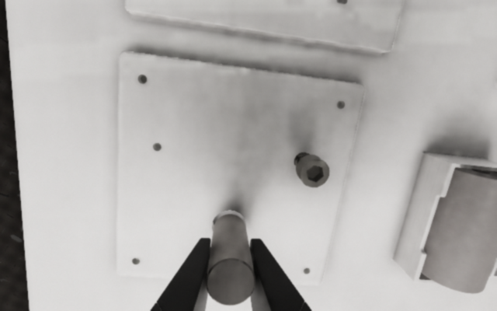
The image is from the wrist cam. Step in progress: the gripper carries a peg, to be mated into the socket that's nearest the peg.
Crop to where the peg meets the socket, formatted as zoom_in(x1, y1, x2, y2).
zoom_in(150, 151, 310, 311)
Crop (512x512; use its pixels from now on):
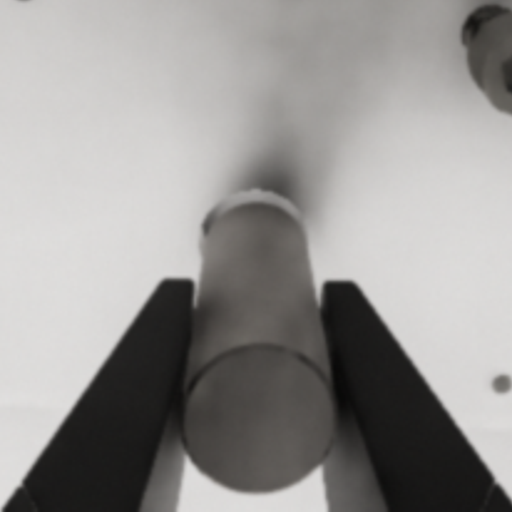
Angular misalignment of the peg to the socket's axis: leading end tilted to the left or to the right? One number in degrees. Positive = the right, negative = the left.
0
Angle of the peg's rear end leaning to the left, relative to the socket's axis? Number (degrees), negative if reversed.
0
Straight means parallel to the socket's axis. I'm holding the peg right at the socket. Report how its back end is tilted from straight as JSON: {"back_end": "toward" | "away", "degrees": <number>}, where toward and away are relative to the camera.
{"back_end": "toward", "degrees": 10}
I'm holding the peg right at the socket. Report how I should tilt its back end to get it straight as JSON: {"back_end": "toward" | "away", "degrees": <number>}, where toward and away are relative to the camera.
{"back_end": "away", "degrees": 10}
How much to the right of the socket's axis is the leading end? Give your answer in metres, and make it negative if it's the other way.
0.0002
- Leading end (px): [255, 251]
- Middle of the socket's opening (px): [253, 240]
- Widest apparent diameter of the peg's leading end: 104 px
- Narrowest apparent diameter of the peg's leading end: 100 px
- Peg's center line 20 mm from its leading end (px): [256, 303]
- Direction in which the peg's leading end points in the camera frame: [-0.07, -0.09, 0.99]
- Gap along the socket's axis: 0.0033 m
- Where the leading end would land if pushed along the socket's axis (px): [255, 241]
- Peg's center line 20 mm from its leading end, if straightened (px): [258, 327]
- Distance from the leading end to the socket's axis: 0.0002 m
